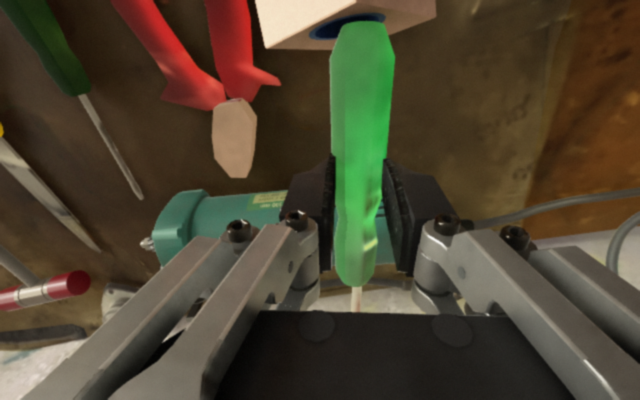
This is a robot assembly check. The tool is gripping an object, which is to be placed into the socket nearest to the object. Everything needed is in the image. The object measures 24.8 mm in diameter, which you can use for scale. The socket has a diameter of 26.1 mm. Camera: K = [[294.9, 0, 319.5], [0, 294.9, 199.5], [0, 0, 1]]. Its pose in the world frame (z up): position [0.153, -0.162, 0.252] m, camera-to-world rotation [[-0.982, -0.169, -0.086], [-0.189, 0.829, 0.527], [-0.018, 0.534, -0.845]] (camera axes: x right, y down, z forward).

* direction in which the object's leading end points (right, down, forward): [0.00, -0.95, -0.30]
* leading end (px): [363, 26]
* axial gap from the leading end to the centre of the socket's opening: 3 mm
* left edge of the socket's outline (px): [314, 35]
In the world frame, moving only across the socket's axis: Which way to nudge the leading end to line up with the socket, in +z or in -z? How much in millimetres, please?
8 mm -z
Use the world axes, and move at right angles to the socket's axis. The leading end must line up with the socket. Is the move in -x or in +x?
+x
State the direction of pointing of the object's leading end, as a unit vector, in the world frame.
[0.19, -0.95, -0.25]
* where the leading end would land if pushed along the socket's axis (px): [361, 18]
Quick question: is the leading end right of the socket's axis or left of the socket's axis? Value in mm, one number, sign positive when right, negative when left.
6
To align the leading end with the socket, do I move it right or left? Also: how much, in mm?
6 mm left
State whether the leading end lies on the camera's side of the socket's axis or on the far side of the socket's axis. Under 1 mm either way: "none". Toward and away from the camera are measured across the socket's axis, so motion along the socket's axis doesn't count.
camera's side
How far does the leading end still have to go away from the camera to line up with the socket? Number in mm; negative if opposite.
8
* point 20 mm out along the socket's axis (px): [354, 80]
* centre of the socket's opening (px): [346, 27]
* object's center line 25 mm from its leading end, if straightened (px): [372, 95]
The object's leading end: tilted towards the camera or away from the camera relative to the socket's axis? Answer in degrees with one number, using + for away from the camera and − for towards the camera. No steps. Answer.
-0.2
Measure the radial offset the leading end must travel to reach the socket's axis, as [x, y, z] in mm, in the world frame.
[4.3, 4.4, -8.5]
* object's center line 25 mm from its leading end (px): [360, 97]
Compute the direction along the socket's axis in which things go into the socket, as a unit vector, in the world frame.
[0.36, -0.89, -0.27]
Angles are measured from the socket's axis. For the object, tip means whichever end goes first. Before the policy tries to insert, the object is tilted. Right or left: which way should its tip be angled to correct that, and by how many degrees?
Left, 10.5 degrees
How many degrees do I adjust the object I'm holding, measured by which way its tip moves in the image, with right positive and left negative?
-10.5°
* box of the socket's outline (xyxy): [315, 15, 379, 38]
